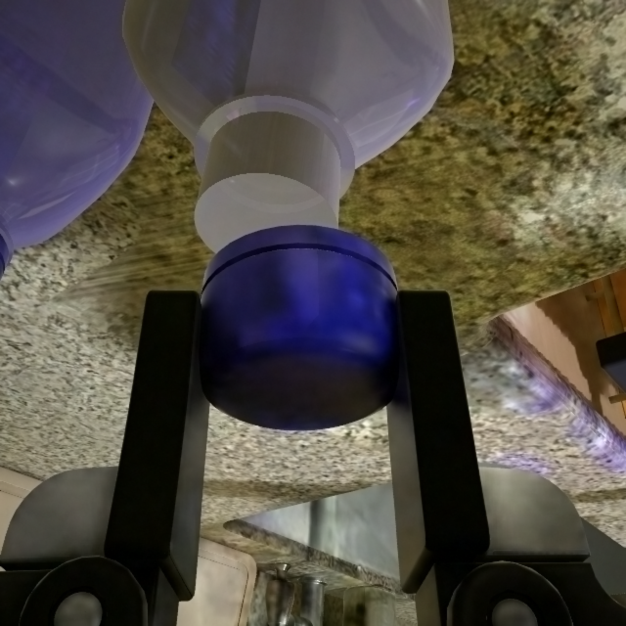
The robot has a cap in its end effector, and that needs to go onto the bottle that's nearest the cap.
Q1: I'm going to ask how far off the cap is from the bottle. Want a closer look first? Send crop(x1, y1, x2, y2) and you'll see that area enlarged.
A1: crop(130, 90, 510, 470)
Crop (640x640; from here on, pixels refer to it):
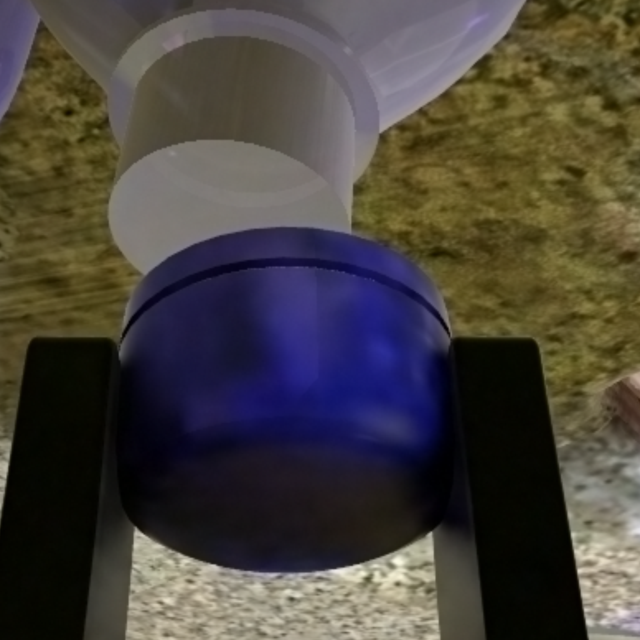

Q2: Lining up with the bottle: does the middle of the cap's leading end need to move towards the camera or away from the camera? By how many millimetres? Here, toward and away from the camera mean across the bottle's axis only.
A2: 4.9 mm away
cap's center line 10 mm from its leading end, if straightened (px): (278, 422)

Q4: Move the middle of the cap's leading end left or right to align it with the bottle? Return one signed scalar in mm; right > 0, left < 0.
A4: -6.9

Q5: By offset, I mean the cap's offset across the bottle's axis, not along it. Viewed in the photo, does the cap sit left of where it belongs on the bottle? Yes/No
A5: No
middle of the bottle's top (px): (229, 231)

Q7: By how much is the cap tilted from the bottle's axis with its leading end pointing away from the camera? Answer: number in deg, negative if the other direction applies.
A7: -1

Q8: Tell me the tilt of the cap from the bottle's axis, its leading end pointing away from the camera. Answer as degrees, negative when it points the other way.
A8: -1
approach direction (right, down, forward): [0.06, -0.81, 0.58]

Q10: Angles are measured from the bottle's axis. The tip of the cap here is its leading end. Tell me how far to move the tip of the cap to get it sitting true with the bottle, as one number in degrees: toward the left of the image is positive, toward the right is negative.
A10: -5°

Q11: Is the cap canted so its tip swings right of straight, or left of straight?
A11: Left
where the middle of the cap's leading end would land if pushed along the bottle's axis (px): (298, 207)
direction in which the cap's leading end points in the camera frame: [-0.02, -0.83, 0.56]
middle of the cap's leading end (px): (286, 334)
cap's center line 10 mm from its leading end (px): (287, 424)
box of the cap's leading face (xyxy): [123, 226, 448, 419]
